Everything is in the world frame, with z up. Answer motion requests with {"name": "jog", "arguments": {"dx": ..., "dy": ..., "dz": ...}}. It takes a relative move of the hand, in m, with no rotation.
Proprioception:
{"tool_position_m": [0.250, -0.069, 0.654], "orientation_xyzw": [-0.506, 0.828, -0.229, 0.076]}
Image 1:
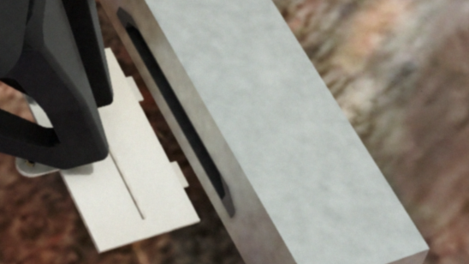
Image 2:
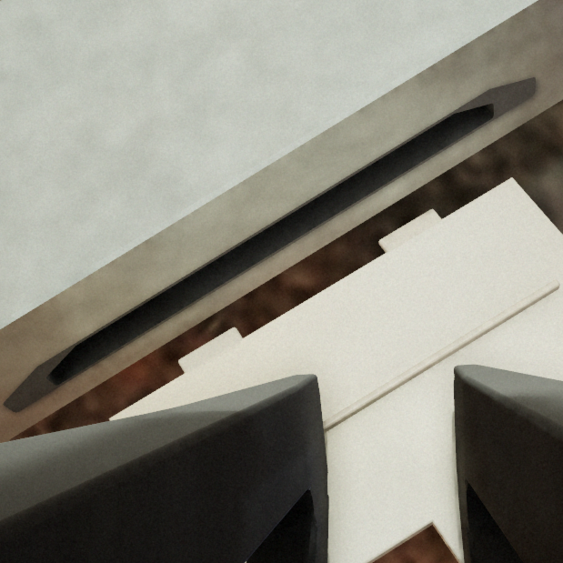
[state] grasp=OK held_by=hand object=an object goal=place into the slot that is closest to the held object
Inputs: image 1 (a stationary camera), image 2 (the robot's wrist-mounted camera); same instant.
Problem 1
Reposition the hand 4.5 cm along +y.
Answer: {"name": "jog", "arguments": {"dx": 0.000, "dy": 0.045, "dz": 0.000}}
